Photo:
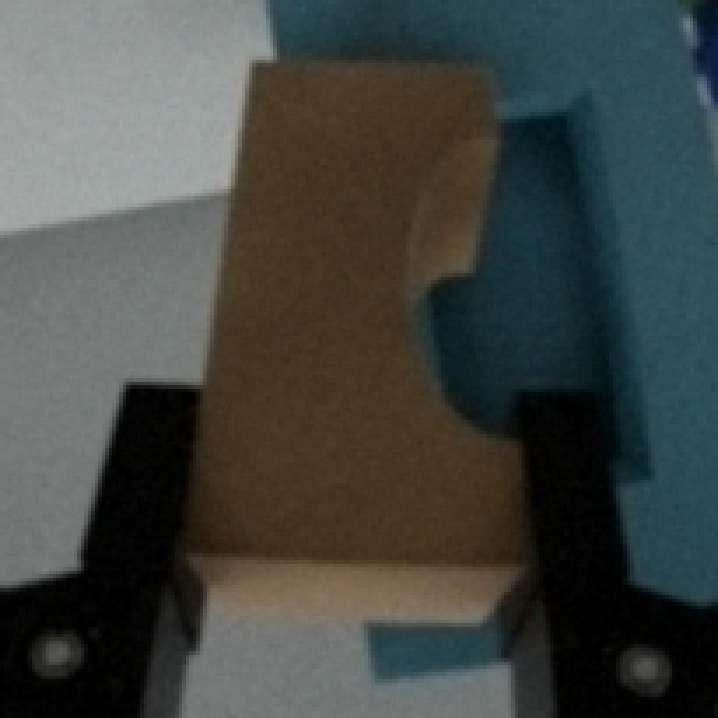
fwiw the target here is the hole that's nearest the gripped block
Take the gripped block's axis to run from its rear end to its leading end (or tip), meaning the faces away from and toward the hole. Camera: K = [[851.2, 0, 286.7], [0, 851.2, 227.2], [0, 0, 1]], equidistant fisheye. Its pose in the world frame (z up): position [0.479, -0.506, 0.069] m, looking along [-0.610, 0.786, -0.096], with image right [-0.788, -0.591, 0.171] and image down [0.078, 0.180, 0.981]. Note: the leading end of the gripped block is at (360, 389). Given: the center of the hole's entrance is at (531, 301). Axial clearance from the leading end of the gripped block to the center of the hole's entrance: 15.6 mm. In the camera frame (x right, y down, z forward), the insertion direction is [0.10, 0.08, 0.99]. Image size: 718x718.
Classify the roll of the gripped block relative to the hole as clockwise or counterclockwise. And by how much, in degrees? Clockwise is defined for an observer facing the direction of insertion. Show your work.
Across its leading end, its midline runs from (245, 384) to (475, 392)
Matched to the hole, that would run from (245, 404) to (472, 373)
So it's rolled about 11° clockwise
Final answer: clockwise, 11 degrees

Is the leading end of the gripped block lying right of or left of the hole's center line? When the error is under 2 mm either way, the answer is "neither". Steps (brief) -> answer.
Leading end at (360, 389), hole at (531, 301)
Gap along the axis ≈ 15.6 mm
Pushed straight in, it lands at (361, 377)
Its miss has a component of 170.3 px left
Scale that way ≈ 6.87 px/mm
Offset = 170.3 / 6.87 = 24.8 mm
Final answer: left

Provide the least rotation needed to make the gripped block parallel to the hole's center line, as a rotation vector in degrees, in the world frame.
[-23, -21, 7]

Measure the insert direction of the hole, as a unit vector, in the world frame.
[-0.68, 0.74, 0.00]

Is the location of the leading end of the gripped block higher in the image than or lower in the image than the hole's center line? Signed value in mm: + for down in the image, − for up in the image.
10.8

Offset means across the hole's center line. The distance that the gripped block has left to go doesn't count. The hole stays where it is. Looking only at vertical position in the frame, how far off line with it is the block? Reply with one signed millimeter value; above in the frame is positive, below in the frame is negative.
-10.8 mm

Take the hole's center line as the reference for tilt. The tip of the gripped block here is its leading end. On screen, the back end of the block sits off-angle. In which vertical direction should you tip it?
Down
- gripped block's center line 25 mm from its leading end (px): (365, 284)
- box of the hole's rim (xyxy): [395, 86, 653, 518]
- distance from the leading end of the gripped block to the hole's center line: 27.1 mm
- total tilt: 31 degrees
